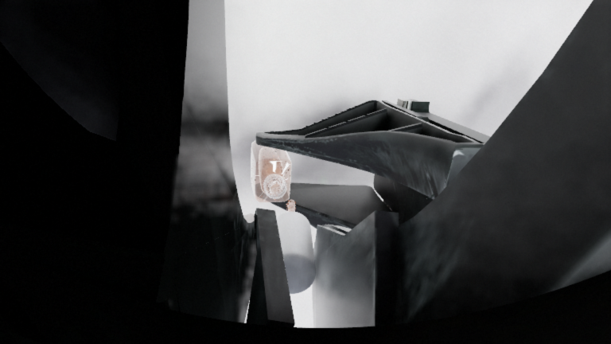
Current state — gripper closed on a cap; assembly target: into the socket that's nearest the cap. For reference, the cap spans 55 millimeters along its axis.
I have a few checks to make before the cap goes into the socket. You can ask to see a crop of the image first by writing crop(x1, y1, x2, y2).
crop(220, 150, 320, 250)
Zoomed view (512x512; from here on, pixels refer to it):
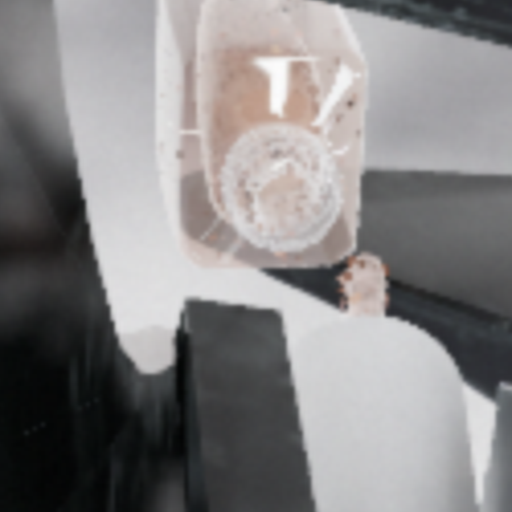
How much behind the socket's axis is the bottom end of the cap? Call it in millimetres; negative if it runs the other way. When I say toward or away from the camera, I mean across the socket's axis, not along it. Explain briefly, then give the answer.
Leading end at x=363, y=271, socket at x=287, y=205
Gap along the axis ≈ 21.3 mm
Pushed straight in, it lands at x=328, y=179
Its miss has a component of 10.5 px toward the viewer
Scale that way ≈ 9.11 px/mm
Offset = 10.5 / 9.11 = 1.2 mm
So: -1.2
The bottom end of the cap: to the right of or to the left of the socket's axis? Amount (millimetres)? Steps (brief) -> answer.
Leading end at x=363, y=271, socket at x=287, y=205
Gap along the axis ≈ 21.3 mm
Pushed straight in, it lands at x=328, y=179
Its miss has a component of 47.0 px to the right
Scale that way ≈ 10.09 px/mm
Offset = 47.0 / 10.09 = 4.7 mm
So: 4.7 mm right
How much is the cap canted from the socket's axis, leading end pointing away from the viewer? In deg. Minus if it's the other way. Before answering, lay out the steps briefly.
Leading end at x=363, y=271
30 mm back along its center line: x=365, y=440
If it were straight, that would be at x=431, y=448
The difference has a component of 26.8 px toward the viewer
At about 11.73 px/mm, that's 26.8 / 11.73 = 2.3 mm
Its rear end leans asin(2.3 / 30) = 4° that way, so its leading end points away from the viewer
So: 4
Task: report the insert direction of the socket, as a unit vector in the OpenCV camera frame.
[-0.20, -0.35, 0.92]
